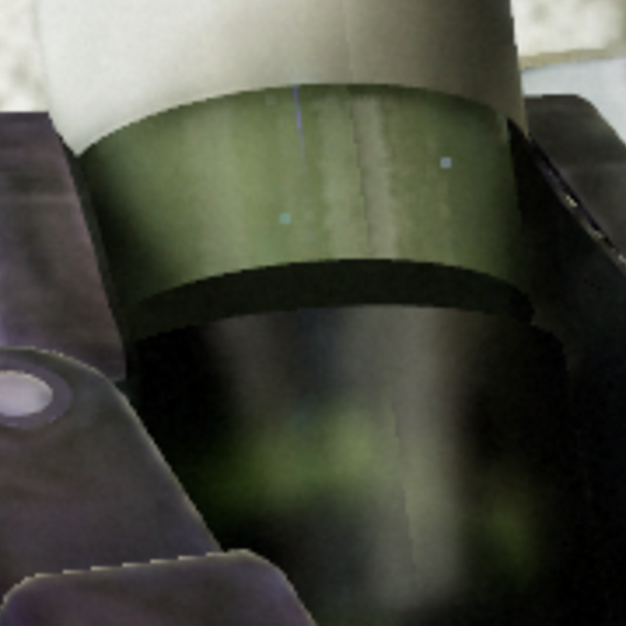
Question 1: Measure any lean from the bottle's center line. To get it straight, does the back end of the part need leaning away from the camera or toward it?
Toward the camera
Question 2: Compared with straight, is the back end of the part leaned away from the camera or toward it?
Away from the camera
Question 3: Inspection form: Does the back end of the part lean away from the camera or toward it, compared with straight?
The back end leans 2° away from the camera.
